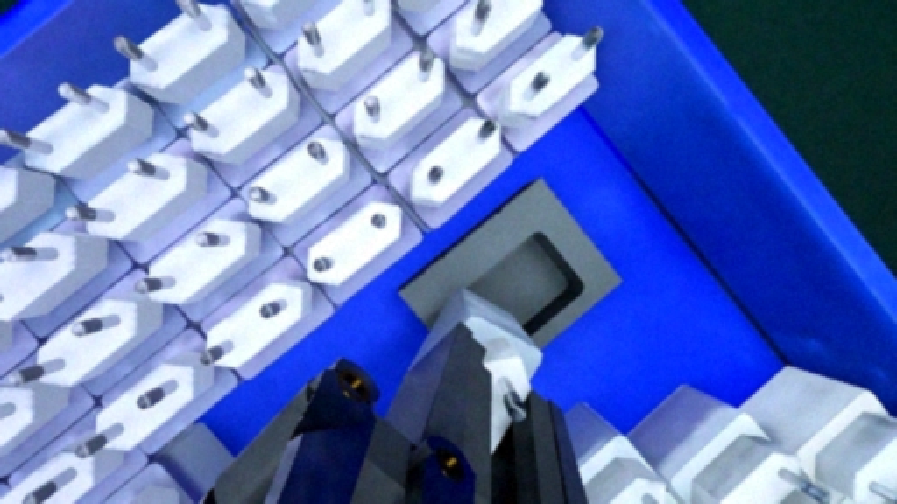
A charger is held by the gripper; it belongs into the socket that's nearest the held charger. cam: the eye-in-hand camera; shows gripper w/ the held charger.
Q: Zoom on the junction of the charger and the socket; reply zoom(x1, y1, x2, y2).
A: zoom(190, 54, 640, 504)
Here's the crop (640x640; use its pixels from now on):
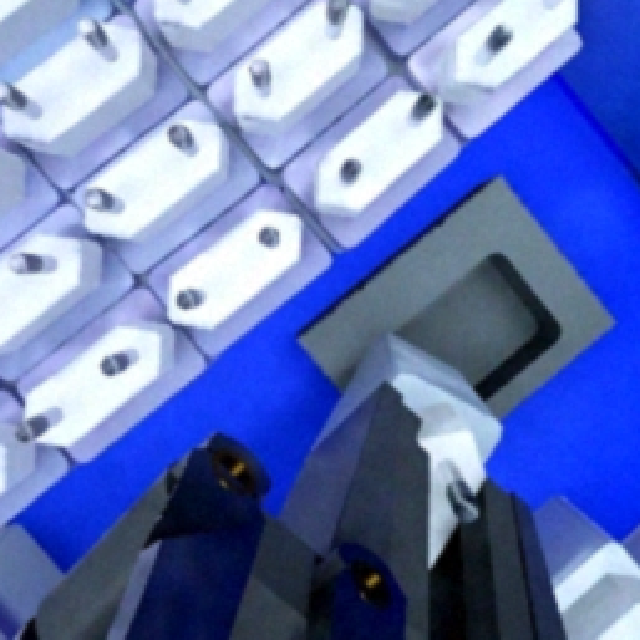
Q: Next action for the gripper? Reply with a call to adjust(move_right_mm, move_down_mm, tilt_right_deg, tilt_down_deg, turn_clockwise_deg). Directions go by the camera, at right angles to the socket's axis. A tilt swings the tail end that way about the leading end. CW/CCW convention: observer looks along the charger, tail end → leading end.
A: adjust(22.0, -18.2, 1, -7, 22)
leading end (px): (386, 415)
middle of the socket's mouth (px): (471, 341)
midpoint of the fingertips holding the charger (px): (417, 489)
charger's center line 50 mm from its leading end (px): (411, 492)
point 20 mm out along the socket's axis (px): (490, 348)
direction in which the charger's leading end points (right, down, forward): [-0.07, -0.13, 0.99]
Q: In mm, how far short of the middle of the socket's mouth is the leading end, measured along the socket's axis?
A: Hard to tell from nearly end-on: roughly 0 to 10 mm. A look from the side would settle it.
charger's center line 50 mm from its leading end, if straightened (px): (416, 462)
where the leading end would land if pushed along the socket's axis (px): (385, 413)
